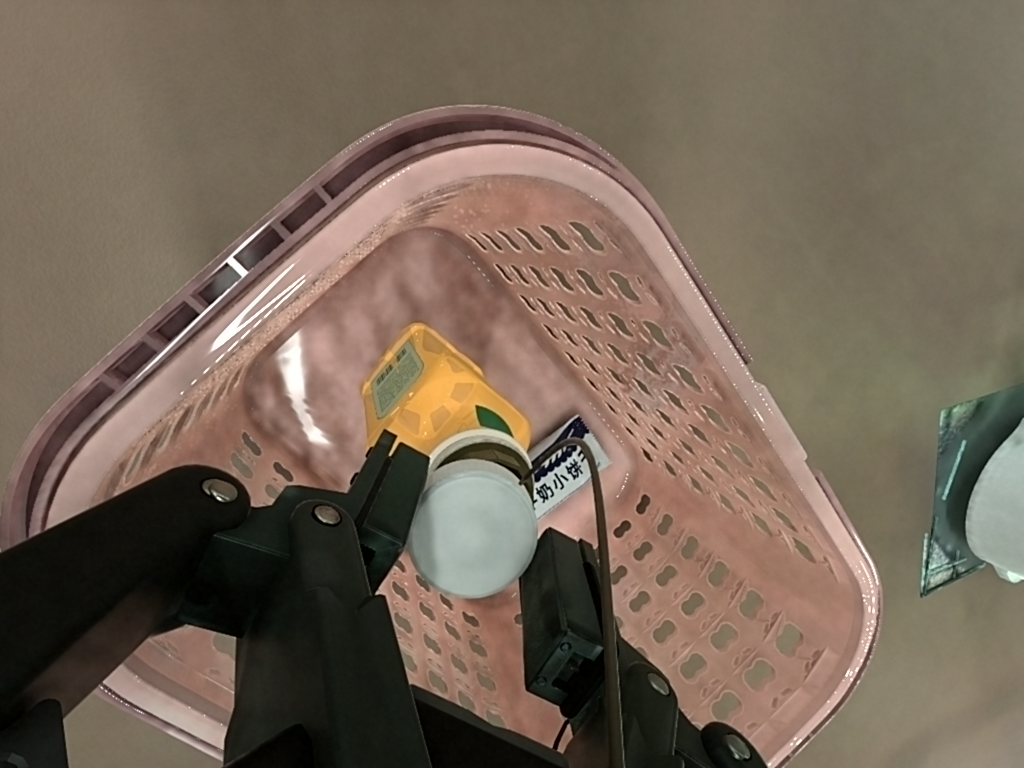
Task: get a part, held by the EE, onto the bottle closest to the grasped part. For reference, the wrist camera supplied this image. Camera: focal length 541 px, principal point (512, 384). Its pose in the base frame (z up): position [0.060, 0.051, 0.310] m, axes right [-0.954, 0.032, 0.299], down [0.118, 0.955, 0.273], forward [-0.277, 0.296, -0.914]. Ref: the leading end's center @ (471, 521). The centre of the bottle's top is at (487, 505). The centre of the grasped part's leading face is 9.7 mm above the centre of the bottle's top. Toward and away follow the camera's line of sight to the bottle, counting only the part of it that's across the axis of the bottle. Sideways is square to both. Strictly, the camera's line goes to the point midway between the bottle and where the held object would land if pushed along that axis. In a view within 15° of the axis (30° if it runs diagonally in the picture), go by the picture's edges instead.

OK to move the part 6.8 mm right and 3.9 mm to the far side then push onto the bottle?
No. Tilt the part's tail end 5 degrees right and 14 degrees to the far side, pivoting on its leading end. Then make that move, and guide it straight on.

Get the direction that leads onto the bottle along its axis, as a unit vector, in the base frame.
[0.00, 0.00, -1.00]

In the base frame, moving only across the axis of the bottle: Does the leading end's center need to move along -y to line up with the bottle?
no

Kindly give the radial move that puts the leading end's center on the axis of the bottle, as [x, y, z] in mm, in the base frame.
[-7.7, 1.3, 0.0]
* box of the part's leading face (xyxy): [406, 459, 533, 581]
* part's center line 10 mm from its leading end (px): (472, 532)
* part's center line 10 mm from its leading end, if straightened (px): (479, 538)
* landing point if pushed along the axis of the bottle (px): (464, 506)
